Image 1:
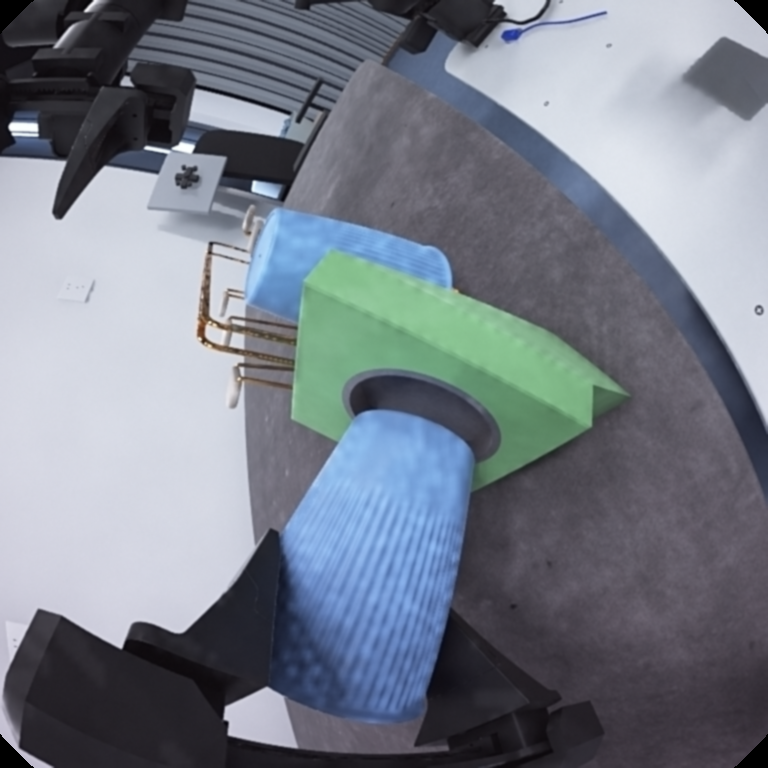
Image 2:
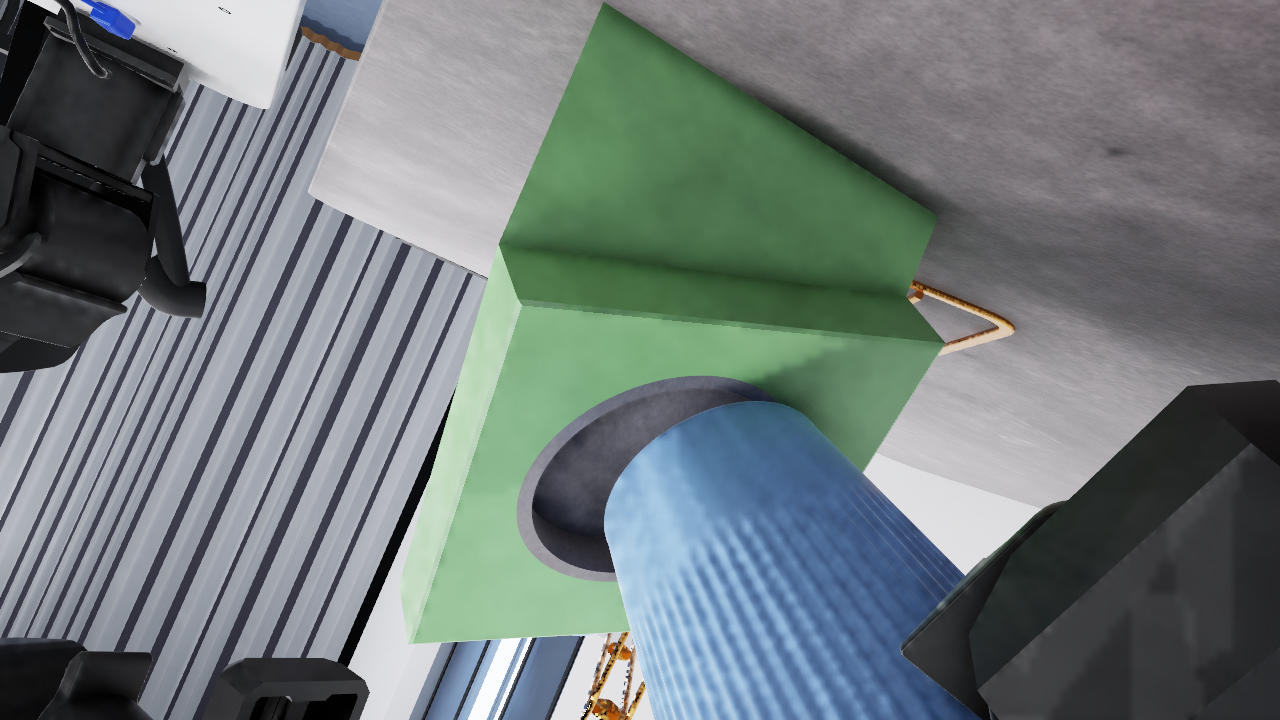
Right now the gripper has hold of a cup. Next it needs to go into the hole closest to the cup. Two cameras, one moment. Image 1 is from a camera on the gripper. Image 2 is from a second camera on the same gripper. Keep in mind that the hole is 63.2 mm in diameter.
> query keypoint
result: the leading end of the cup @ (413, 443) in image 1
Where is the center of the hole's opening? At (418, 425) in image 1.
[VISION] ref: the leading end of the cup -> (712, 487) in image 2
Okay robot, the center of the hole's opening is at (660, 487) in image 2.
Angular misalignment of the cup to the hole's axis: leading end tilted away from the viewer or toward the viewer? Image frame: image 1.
toward

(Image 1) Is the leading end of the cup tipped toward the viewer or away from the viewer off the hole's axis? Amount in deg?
toward, 3°

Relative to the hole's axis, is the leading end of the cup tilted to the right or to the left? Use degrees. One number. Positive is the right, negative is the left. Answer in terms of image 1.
-1

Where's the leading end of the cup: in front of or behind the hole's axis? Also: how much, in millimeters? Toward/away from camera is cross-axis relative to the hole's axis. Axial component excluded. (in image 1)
behind, 12.8 mm

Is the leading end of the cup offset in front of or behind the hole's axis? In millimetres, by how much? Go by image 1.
behind, 12.8 mm
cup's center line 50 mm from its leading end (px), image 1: (373, 548)
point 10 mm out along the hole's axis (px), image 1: (410, 445)
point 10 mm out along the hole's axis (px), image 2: (673, 518)
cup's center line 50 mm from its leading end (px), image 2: (811, 657)
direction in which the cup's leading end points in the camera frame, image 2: [-0.35, -0.61, 0.71]
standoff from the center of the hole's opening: 2.6 mm
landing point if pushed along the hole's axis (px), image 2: (709, 479)
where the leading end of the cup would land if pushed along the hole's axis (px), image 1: (415, 438)

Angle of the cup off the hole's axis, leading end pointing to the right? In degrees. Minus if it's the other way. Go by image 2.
-3

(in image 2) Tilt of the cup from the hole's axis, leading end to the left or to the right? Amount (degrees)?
left, 3°
